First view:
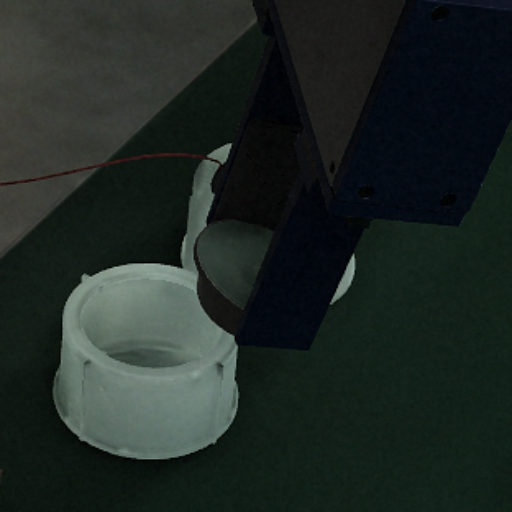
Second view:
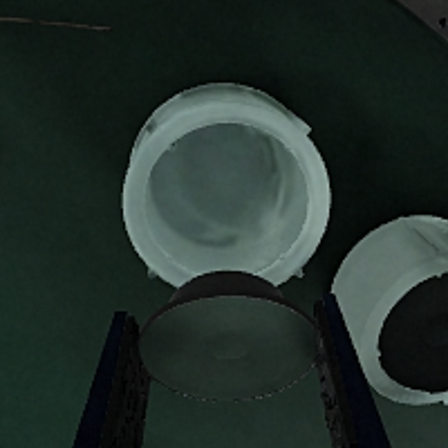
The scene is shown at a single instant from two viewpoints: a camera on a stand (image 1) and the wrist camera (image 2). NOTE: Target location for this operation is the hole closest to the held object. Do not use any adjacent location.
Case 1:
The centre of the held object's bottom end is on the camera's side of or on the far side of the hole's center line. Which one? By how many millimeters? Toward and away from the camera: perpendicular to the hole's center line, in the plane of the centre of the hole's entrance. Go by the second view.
30 mm to the far side

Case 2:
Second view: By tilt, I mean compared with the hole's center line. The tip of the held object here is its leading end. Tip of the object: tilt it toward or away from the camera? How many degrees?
Away, 21°

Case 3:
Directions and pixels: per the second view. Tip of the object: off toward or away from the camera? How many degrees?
Toward, 21°

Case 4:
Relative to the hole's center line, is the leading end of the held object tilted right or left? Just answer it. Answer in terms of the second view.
Right

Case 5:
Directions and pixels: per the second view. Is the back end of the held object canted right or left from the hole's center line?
Left

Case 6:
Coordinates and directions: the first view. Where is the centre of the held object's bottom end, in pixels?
[238, 310]

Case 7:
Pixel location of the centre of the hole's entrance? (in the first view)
[151, 319]

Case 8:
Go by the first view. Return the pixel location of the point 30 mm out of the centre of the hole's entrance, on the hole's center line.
[156, 253]

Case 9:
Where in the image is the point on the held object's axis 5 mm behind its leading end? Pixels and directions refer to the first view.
[244, 300]

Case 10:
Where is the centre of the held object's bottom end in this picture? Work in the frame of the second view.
[226, 304]

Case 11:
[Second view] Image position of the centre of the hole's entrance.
[227, 205]

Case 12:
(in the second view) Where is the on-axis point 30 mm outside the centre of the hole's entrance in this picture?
[234, 241]

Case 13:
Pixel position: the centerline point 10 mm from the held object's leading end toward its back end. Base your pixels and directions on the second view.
[228, 329]

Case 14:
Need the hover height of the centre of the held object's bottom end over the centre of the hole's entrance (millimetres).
5

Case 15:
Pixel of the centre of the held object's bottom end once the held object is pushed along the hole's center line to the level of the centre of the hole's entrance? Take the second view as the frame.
[226, 297]

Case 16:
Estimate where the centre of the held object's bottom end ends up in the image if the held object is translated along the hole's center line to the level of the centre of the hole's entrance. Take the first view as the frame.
[237, 321]
